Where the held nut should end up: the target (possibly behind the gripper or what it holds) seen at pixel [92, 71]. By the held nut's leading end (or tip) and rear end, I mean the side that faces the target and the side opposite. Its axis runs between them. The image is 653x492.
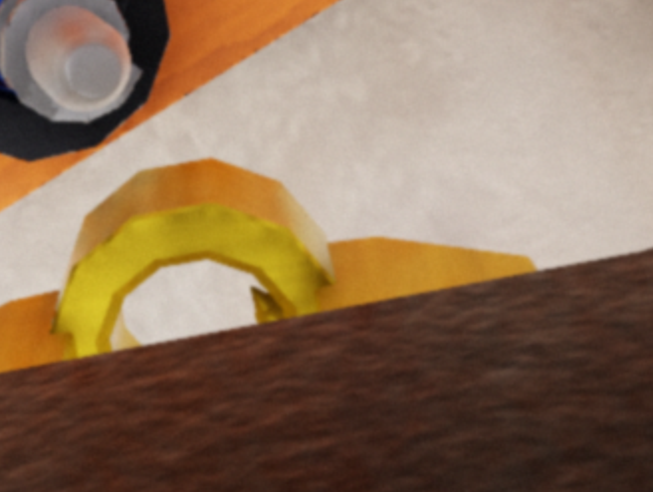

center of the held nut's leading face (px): (200,289)
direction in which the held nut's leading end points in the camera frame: [-0.01, -0.27, 0.96]
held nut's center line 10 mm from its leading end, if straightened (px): (235,328)
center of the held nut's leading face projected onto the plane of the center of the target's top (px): (173,259)
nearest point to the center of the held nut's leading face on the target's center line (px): (115,91)
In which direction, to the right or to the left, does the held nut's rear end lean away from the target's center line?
left
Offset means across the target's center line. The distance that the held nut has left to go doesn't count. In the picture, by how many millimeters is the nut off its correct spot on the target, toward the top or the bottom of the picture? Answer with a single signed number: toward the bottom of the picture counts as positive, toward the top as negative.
+17.0 mm
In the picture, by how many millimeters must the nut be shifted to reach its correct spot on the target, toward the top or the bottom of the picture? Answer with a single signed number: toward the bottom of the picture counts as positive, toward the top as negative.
-17.0 mm
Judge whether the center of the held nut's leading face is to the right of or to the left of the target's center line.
right
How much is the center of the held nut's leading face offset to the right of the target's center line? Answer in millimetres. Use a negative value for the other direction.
6.9
